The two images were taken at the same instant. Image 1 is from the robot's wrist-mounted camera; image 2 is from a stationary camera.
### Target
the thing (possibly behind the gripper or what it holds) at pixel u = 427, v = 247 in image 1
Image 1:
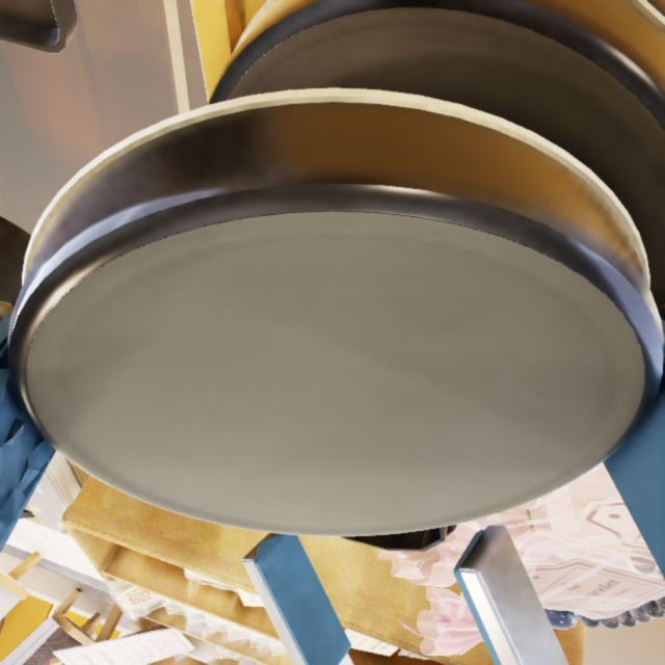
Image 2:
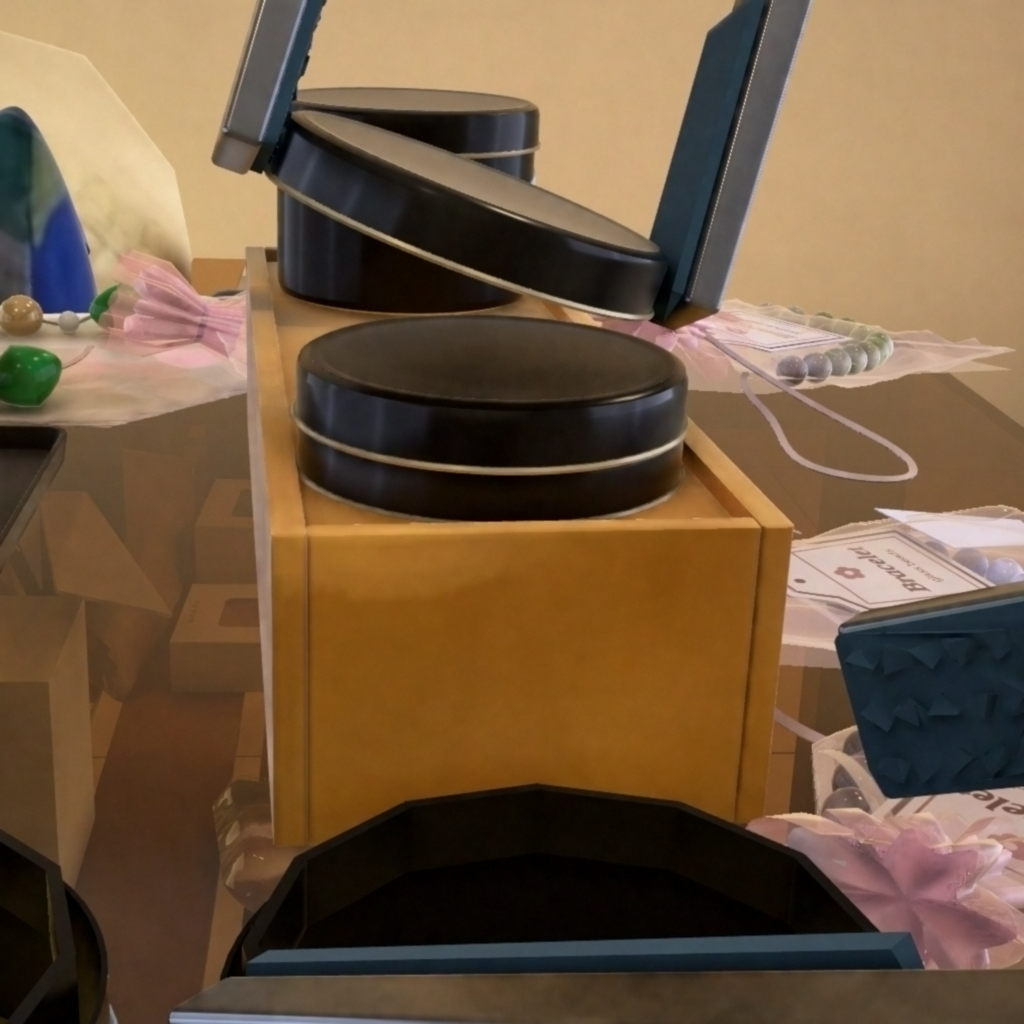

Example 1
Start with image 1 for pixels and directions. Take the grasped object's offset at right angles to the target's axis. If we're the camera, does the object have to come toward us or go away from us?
toward us
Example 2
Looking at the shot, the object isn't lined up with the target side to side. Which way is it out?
Left
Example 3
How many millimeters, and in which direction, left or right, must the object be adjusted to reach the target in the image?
5.9 mm, right
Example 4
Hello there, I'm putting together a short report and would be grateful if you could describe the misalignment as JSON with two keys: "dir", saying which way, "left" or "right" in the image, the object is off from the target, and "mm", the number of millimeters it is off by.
{"dir": "left", "mm": 5.9}
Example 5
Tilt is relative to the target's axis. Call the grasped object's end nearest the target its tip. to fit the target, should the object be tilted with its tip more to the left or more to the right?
right
